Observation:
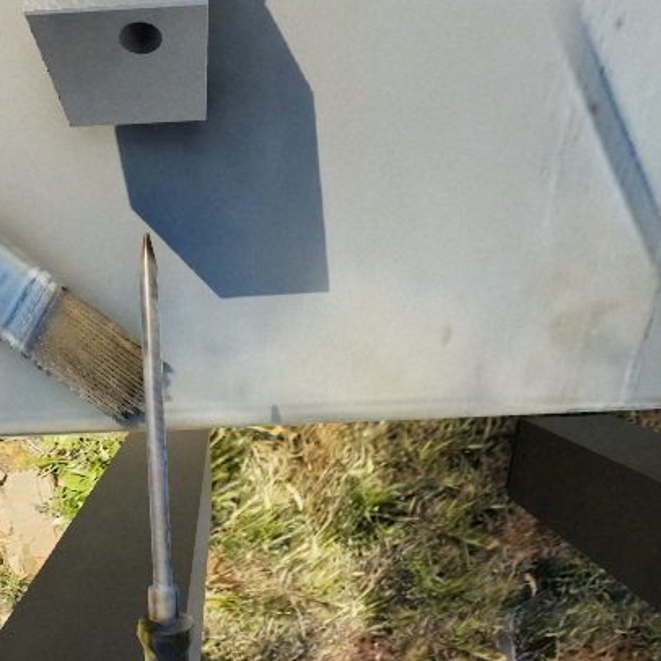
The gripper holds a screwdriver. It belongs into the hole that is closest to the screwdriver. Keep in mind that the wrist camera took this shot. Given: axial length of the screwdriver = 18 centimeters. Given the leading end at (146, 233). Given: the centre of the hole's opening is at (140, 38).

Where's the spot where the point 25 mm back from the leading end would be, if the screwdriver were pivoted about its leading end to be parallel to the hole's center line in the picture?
(151, 345)

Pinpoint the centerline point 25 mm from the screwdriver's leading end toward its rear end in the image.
(151, 345)

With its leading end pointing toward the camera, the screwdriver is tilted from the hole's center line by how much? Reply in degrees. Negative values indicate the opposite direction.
1

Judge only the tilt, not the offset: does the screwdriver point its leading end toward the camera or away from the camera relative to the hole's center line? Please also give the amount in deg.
1 degree toward

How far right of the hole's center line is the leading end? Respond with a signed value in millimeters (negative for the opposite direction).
-0.4

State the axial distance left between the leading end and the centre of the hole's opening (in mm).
36.5

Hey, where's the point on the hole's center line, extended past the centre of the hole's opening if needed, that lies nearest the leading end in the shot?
(148, 223)

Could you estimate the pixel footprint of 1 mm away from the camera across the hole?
3.4

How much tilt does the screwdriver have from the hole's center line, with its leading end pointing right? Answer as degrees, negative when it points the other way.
0

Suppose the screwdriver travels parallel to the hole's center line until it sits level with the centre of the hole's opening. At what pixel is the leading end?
(139, 57)

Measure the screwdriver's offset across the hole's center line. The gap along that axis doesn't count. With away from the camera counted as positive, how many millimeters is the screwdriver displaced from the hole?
5.6 mm

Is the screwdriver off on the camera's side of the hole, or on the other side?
the other side
